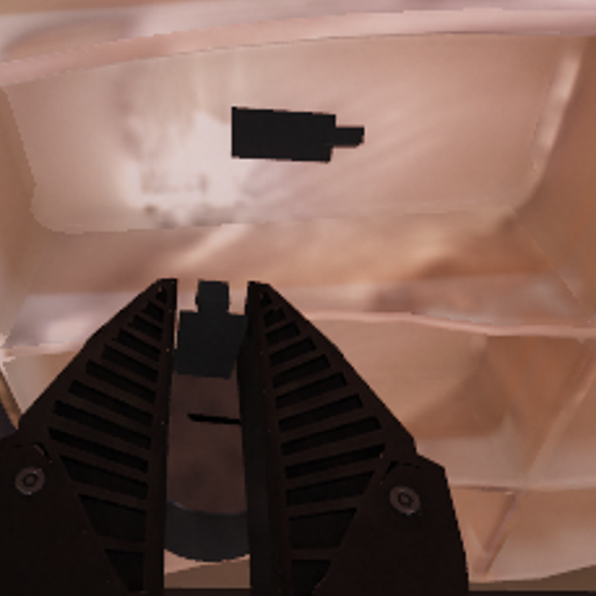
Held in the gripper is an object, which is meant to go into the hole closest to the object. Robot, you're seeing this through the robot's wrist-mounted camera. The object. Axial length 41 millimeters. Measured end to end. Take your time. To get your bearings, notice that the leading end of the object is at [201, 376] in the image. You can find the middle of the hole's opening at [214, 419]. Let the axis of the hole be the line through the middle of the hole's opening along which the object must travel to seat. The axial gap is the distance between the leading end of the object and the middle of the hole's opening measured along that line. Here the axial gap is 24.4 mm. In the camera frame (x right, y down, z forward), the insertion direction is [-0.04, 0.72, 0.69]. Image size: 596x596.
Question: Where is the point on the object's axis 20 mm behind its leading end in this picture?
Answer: [208, 338]
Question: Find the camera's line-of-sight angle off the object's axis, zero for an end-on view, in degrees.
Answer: 25
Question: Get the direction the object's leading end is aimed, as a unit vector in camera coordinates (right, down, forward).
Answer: [-0.03, 0.59, 0.81]
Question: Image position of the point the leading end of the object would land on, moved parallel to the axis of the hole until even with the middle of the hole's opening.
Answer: [194, 429]
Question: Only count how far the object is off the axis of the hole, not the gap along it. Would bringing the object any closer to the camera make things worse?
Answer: Yes
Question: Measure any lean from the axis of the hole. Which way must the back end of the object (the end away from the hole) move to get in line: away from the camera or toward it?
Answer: Away from the camera
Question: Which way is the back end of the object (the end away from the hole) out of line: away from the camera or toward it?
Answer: Toward it
